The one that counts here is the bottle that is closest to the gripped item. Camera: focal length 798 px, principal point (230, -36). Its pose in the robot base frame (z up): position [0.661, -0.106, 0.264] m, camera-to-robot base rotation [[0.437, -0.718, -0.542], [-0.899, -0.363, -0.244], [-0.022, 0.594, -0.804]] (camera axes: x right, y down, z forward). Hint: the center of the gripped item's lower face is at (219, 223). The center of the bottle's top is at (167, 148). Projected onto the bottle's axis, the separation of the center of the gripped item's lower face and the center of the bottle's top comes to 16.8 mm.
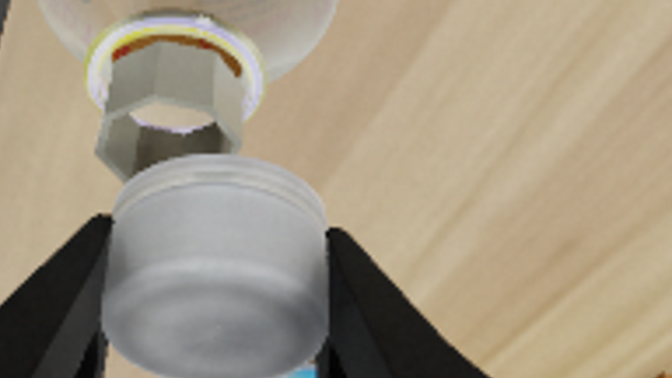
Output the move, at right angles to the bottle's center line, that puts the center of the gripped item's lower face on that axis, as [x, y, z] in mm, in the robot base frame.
[-7.6, 6.1, 0.0]

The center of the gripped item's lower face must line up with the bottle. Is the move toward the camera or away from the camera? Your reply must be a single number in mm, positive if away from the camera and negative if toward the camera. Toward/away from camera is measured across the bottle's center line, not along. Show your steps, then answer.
Leading end at (219, 223), bottle at (167, 148)
Gap along the axis ≈ 16.8 mm
Pushed straight on, it lands at (223, 131)
Its miss has a component of 20.5 px toward the camera
Scale that way ≈ 4.27 px/mm
Offset = 20.5 / 4.27 = 4.8 mm
=> 4.8

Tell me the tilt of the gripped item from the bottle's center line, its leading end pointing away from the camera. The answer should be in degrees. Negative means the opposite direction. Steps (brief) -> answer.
Leading end at (219, 223)
10 mm back along its center line: (216, 290)
If it were straight, that would be at (216, 290)
The difference has a component of 0.6 px away from the camera
At about 4.36 px/mm, that's 0.6 / 4.36 = 0.1 mm
Its rear end leans asin(0.1 / 10) = 1° that way, so its leading end points toward the camera
=> -1

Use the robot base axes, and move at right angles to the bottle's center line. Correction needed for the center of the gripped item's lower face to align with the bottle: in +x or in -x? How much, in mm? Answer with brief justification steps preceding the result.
Move right ≈ -8.5 mm, along [0.37, -0.93, 0.00]
Move away from the camera ≈ 4.8 mm, along [-0.93, -0.37, 0.00]
x: -8.5 × 0.37 + 4.8 × -0.93 = -7.6 mm
=> -x, 7.6 mm

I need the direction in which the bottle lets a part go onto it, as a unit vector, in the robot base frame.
[0.00, 0.00, -1.00]

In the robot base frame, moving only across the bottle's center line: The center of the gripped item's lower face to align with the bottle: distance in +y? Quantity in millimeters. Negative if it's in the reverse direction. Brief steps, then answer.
Move right ≈ -8.5 mm, along [0.37, -0.93, 0.00]
Move away from the camera ≈ 4.8 mm, along [-0.93, -0.37, 0.00]
y: -8.5 × -0.93 + 4.8 × -0.37 = 6.1 mm
=> 6.1

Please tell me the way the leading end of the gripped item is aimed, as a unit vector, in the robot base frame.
[0.02, 0.00, -1.00]
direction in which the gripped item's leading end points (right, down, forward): [0.03, -0.60, 0.80]
